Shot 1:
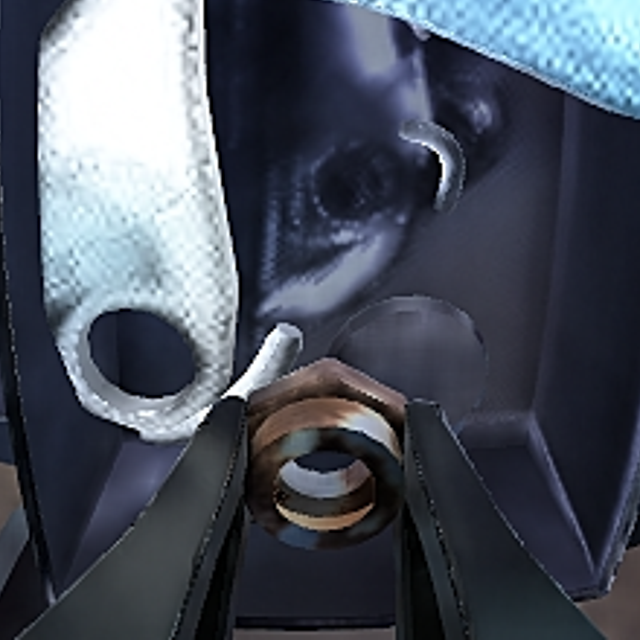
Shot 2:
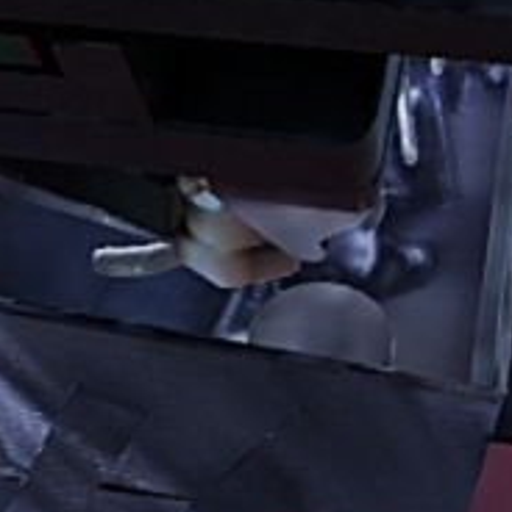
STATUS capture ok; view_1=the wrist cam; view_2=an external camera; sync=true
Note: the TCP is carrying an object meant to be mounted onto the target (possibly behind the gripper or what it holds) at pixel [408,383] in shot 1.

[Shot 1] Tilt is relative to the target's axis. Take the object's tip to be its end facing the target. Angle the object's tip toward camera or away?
toward
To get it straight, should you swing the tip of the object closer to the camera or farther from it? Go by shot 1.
closer
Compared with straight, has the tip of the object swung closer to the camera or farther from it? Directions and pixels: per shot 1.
farther
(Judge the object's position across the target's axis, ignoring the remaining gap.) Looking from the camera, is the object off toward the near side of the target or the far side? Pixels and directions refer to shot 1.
Near side
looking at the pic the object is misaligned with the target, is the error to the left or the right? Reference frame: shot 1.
to the left
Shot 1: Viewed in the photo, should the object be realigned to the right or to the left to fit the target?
Right
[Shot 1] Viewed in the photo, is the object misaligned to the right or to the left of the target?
Left
